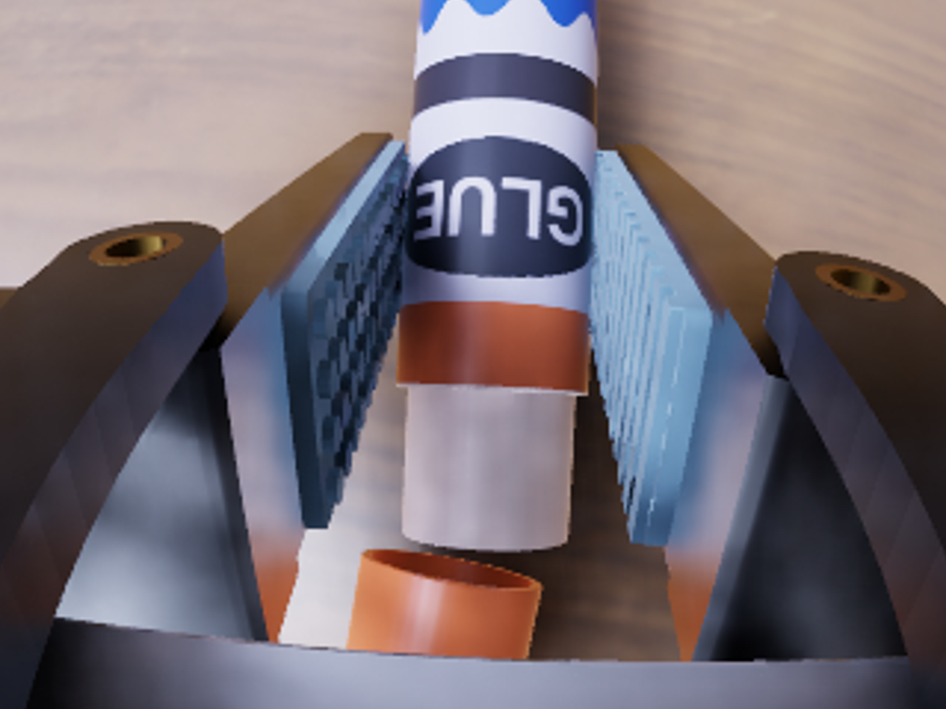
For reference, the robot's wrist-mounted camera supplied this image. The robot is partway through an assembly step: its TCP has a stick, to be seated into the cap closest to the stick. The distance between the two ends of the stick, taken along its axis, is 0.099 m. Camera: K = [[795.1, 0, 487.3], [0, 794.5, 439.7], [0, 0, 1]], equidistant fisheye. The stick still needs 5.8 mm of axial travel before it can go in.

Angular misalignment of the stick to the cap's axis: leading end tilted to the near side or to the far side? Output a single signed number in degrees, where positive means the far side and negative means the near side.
5

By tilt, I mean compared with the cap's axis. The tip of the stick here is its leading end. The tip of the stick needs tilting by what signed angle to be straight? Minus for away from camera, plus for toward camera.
+5°

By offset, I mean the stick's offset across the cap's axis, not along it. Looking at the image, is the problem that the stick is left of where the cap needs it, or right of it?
It's right of it.

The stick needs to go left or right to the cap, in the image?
Left

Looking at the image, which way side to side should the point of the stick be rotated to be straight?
Left

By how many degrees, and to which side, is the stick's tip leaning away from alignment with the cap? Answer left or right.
8 degrees, right

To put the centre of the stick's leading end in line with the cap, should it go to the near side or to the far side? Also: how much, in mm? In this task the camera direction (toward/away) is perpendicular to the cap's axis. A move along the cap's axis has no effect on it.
Hard to tell from this view: probably between 5 mm to the near side and 9 mm to the far side. A closer look or another angle would help.

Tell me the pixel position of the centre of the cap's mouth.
(451, 568)

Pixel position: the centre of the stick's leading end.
(485, 535)

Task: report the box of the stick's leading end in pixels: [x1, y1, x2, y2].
[402, 522, 567, 551]

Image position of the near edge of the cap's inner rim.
(448, 580)

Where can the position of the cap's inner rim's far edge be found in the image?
(454, 559)

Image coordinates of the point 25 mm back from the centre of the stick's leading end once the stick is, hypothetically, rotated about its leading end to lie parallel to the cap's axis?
(518, 358)

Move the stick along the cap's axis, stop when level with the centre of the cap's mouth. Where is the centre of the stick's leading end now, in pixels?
(477, 575)

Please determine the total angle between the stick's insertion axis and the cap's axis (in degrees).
9

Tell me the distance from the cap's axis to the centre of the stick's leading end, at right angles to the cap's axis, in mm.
5
